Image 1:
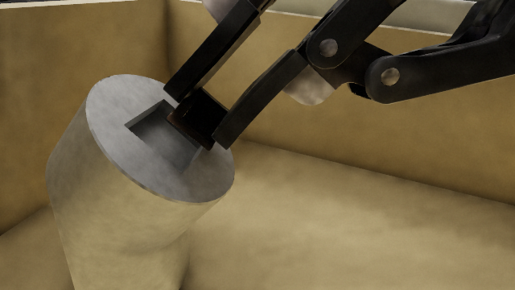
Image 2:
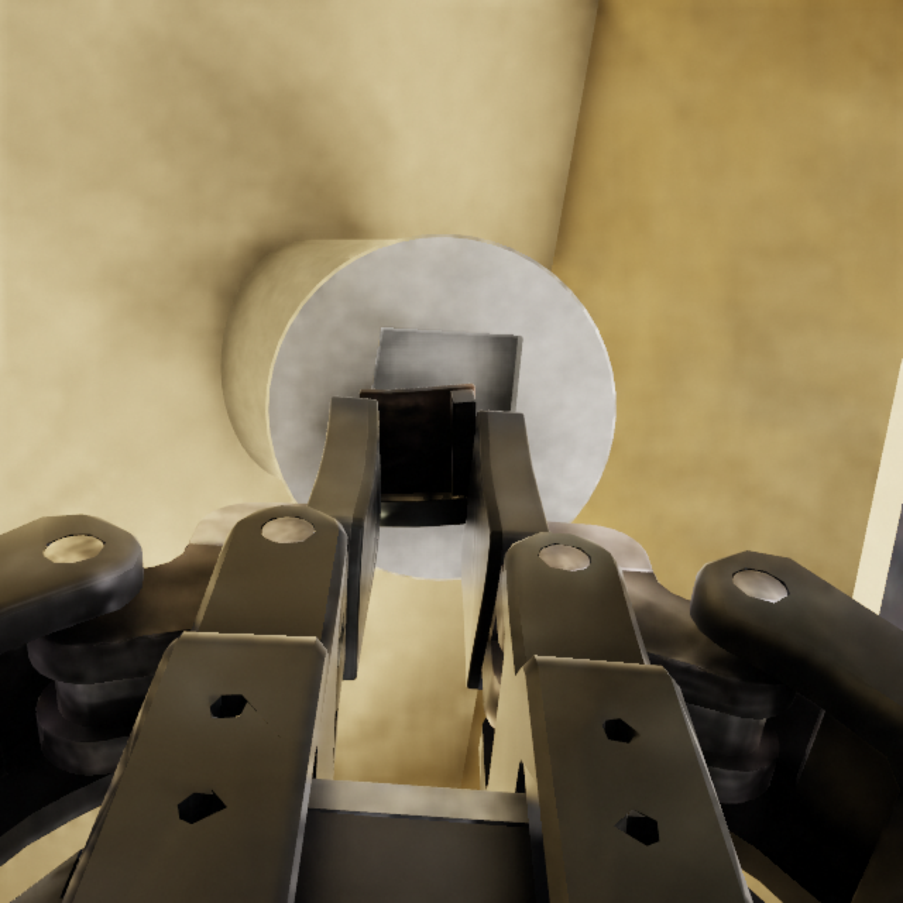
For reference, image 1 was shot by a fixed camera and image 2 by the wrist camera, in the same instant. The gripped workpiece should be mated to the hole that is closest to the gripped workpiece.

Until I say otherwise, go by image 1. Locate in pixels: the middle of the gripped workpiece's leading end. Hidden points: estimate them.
[193, 126]

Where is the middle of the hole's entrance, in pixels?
[172, 133]

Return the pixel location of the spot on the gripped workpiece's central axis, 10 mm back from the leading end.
[212, 105]

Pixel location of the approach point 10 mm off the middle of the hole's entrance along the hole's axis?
[189, 114]

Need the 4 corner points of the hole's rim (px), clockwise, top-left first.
[123, 124], [164, 98], [210, 140], [182, 175]

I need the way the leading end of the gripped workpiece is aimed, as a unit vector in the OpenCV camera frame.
[-0.67, 0.70, 0.24]

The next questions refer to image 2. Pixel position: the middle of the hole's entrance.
[442, 414]

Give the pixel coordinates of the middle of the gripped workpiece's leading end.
[416, 449]

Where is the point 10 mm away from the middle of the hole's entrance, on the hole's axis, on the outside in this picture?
[444, 424]

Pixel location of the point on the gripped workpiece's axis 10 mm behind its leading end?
[417, 477]

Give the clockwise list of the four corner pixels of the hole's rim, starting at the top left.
[375, 323], [523, 336], [506, 501], [363, 490]

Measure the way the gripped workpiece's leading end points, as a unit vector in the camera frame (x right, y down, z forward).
[-0.05, -0.40, 0.92]

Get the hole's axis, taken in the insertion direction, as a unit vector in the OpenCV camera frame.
[-0.04, -0.19, 0.98]

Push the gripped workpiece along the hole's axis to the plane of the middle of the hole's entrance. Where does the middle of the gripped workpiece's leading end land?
[416, 444]

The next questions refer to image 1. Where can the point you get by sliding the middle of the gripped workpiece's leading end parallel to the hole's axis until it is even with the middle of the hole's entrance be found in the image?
[186, 134]

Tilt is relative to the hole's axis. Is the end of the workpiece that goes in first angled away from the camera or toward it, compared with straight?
toward

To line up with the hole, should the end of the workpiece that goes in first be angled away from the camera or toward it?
away

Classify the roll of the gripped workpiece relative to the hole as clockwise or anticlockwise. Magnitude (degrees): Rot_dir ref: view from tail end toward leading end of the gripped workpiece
6° anticlockwise

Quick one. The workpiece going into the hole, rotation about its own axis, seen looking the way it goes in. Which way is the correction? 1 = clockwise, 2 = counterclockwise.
1

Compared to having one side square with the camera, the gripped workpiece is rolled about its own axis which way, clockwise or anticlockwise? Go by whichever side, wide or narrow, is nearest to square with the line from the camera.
anticlockwise

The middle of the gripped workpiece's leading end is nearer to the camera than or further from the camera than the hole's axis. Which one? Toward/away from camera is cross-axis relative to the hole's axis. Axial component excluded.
further

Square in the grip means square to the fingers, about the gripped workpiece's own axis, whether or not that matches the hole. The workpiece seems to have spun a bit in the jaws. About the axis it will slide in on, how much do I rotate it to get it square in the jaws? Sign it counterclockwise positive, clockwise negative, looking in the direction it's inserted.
-5°

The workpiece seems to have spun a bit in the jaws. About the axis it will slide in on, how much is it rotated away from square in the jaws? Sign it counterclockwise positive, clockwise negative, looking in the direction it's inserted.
5°
